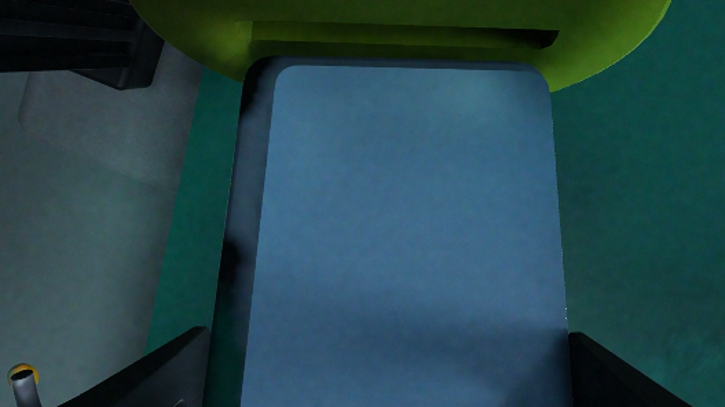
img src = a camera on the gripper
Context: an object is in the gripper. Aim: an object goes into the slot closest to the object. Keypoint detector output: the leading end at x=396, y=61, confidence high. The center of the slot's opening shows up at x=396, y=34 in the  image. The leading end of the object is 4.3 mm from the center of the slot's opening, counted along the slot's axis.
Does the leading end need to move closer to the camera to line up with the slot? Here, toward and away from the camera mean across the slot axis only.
yes
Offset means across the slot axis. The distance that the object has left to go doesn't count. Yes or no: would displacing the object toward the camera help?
Yes
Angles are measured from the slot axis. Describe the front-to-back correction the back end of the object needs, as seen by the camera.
Leaning away from the camera
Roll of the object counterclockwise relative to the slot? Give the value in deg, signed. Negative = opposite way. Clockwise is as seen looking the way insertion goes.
0.3
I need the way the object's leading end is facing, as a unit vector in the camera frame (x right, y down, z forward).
[0.02, -0.95, 0.31]
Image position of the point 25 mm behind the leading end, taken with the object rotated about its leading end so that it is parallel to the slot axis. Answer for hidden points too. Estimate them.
x=393, y=155
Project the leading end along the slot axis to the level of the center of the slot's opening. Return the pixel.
x=396, y=46
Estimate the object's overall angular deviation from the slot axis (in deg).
5.3
